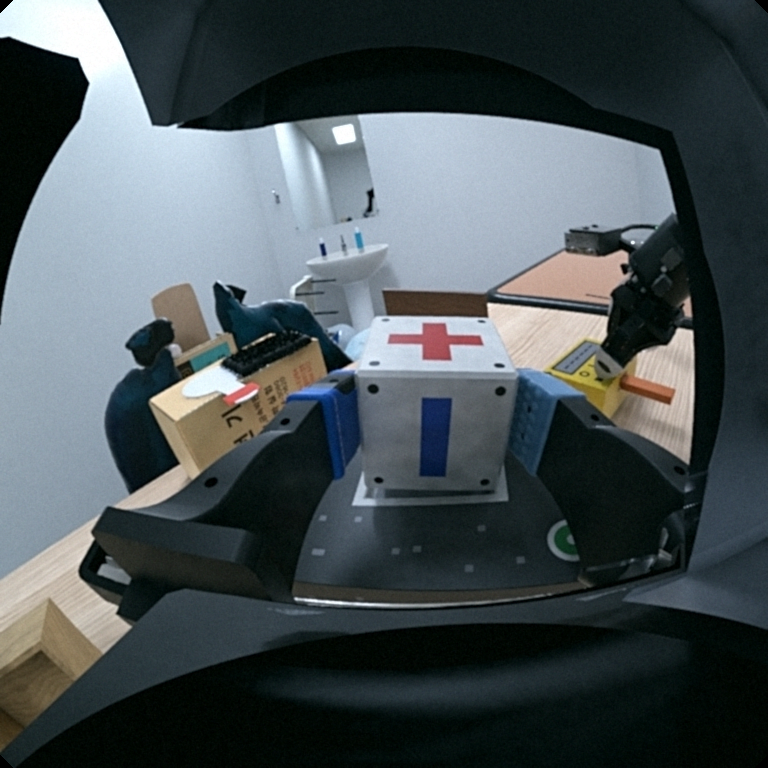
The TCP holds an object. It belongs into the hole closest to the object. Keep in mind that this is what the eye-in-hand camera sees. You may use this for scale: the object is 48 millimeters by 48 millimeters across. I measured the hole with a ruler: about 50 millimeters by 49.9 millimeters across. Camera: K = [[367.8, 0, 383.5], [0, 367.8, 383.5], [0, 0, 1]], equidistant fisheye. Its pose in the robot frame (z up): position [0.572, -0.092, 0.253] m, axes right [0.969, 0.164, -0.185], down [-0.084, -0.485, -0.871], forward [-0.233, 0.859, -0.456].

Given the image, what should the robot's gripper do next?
Tilt the object's rear end 8.7° to the left and 2.3° away from the viewer, pivoting on its lower end. Roll it 4.0° clockwise, as seen from its rear end. Move the object 0.40 cm away from the viewer. Then slide it straight in.

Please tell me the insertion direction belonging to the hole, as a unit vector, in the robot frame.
[0.00, 0.00, -1.00]

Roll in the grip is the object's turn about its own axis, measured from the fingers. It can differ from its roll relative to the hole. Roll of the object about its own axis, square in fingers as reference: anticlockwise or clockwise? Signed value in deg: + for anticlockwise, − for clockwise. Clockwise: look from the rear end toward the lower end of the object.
-2.8

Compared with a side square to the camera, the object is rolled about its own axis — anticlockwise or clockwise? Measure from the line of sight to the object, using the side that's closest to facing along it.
anticlockwise

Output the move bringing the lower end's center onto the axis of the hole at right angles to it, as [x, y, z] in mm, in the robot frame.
[0.0, 4.1, 0.0]

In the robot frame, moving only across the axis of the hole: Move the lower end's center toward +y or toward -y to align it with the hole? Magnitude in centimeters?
0.41 cm +y

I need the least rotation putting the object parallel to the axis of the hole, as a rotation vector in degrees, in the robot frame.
[-1, -9, 0]
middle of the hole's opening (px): (433, 454)
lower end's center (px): (430, 449)
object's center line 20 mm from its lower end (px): (433, 408)
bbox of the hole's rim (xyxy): [364, 416, 496, 497]
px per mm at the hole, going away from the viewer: 1.5
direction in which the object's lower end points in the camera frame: [0.03, 0.86, 0.50]
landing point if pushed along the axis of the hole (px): (432, 460)
